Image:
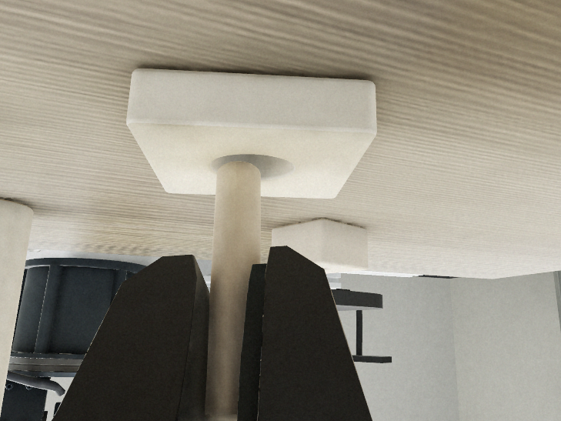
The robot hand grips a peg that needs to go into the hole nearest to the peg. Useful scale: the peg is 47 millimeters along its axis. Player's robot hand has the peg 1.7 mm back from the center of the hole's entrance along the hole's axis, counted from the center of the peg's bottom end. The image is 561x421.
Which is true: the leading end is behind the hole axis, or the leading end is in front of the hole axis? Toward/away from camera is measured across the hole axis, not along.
In front

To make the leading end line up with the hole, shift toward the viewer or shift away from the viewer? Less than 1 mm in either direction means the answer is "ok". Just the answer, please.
Away

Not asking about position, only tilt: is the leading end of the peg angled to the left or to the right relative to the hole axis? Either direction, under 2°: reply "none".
none

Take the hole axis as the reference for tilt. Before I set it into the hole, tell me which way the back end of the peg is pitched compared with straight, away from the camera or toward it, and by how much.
Toward the camera by 17°

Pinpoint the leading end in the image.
(238, 172)

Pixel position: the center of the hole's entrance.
(253, 169)

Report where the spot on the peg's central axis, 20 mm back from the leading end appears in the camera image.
(236, 261)

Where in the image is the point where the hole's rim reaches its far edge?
(252, 181)

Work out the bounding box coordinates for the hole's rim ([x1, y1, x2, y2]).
[210, 155, 294, 181]

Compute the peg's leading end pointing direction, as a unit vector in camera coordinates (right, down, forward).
[-0.05, -0.84, 0.54]

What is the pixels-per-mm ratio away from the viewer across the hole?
1.5

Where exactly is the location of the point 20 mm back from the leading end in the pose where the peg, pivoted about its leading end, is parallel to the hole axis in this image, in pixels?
(234, 270)

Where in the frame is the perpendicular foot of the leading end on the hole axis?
(252, 176)

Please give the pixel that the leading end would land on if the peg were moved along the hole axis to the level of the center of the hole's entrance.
(239, 164)

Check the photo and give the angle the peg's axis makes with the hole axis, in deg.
17

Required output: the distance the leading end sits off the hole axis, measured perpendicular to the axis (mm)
4.0
